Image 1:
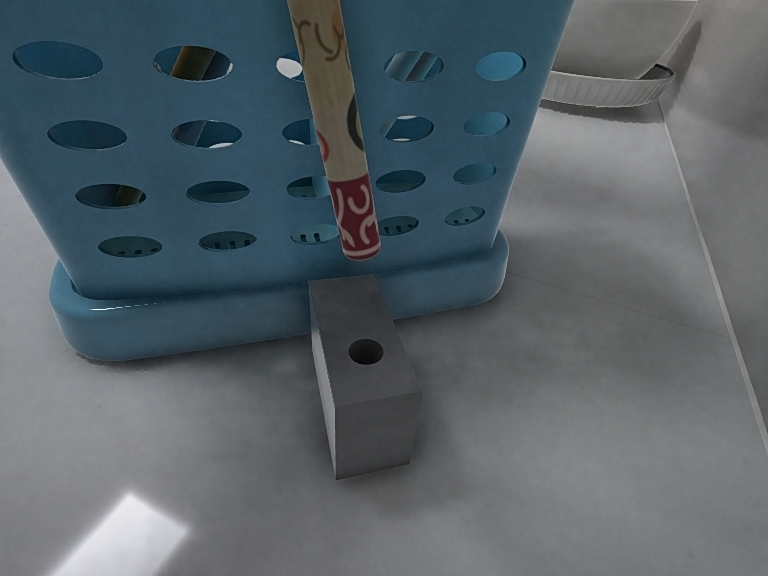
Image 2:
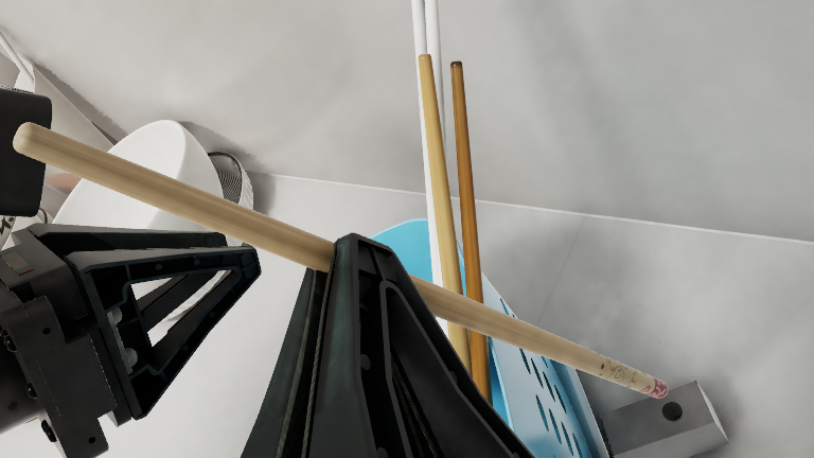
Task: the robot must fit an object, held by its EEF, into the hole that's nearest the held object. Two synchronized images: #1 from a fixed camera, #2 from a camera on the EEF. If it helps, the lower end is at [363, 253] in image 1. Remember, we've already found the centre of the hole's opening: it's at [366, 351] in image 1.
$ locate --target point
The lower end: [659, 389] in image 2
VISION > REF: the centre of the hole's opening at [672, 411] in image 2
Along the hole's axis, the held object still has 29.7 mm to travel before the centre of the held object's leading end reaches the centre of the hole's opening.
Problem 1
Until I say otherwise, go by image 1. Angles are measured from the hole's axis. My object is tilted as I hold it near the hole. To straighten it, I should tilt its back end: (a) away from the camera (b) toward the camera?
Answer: b
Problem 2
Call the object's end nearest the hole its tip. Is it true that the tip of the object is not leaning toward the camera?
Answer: No
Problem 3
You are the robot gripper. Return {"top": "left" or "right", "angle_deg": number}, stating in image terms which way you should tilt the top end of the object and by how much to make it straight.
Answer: {"top": "right", "angle_deg": 12}
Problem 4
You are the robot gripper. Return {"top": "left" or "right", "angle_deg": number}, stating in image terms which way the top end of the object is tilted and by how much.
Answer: {"top": "left", "angle_deg": 12}
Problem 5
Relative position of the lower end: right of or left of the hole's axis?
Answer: left
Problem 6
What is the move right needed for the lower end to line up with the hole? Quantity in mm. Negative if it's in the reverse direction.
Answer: 1.6
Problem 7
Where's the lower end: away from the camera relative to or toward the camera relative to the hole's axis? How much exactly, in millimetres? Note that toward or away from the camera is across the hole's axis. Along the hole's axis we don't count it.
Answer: 2.7 mm toward
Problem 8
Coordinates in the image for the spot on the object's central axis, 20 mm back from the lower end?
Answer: [342, 147]
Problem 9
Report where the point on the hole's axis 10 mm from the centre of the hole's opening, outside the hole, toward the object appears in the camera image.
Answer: [367, 320]
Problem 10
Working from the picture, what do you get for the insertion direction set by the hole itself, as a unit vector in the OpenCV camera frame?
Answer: [-0.06, 0.79, 0.61]
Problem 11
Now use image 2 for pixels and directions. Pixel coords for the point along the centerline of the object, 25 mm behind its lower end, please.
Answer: [636, 380]
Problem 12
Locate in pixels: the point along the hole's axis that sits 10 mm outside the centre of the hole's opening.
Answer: [665, 403]
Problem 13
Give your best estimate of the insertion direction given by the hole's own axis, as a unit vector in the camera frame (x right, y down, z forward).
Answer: [0.54, 0.52, 0.66]
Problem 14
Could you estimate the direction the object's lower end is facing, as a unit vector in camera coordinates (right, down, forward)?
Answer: [0.63, 0.31, 0.71]
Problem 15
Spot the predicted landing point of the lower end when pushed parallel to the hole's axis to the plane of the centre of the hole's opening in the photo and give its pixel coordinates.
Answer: [679, 414]
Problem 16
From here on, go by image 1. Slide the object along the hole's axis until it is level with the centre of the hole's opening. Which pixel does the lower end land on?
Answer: [358, 359]
